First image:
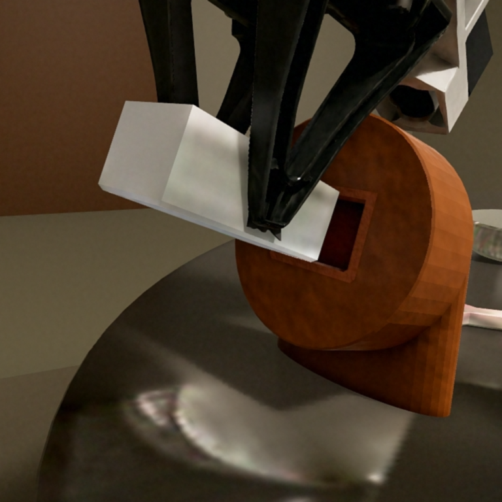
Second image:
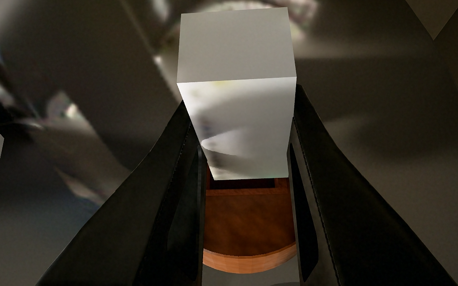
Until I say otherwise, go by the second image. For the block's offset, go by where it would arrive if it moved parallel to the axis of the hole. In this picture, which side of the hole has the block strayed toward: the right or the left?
It has strayed toward the right.
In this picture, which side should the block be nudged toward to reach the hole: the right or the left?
It should be nudged toward the left.
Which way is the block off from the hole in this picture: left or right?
right
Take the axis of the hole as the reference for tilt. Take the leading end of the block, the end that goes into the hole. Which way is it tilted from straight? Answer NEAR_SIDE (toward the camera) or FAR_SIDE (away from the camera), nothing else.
FAR_SIDE
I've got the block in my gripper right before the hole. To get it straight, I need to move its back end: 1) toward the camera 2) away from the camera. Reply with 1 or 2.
2
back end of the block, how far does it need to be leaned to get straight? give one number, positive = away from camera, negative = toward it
+5°
